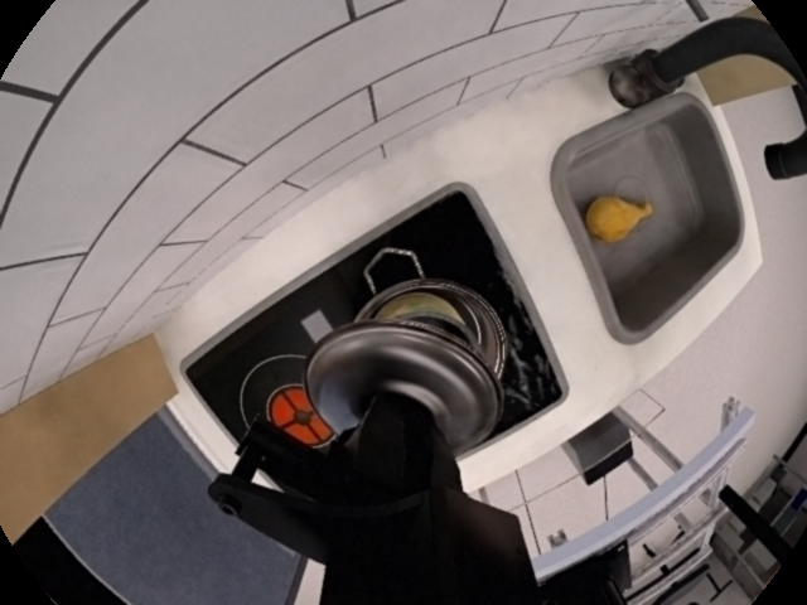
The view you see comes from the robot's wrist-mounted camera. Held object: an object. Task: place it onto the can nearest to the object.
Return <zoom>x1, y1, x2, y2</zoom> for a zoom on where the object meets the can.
<zoom>260, 230, 620, 590</zoom>
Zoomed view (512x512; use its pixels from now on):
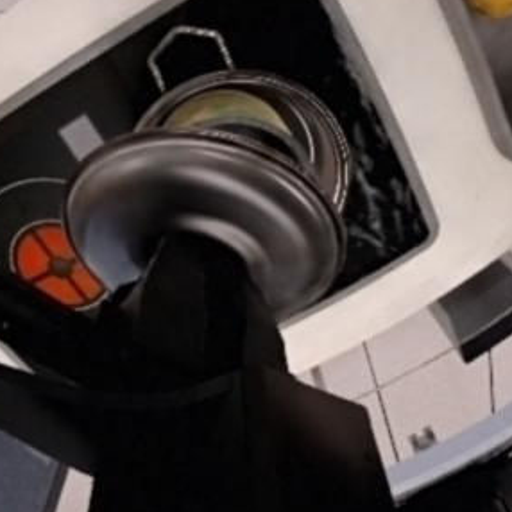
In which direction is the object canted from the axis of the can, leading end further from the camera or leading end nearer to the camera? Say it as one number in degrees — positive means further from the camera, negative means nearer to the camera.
-16.7
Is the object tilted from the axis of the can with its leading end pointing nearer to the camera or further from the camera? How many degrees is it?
Nearer, 16.7°
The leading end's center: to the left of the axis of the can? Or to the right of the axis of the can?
Left
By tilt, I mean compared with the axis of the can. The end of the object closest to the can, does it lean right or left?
It leans right.
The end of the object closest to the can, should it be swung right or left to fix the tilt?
It should be swung left.
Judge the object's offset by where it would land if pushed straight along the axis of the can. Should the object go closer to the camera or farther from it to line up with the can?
Closer
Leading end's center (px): (198, 248)
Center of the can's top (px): (231, 204)
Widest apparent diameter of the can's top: 181 px
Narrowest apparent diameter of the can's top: 162 px
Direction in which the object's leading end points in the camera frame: [0.16, -0.49, 0.86]
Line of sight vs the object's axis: 48.8°
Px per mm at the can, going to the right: 2.7
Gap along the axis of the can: 27 mm
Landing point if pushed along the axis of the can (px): (198, 211)
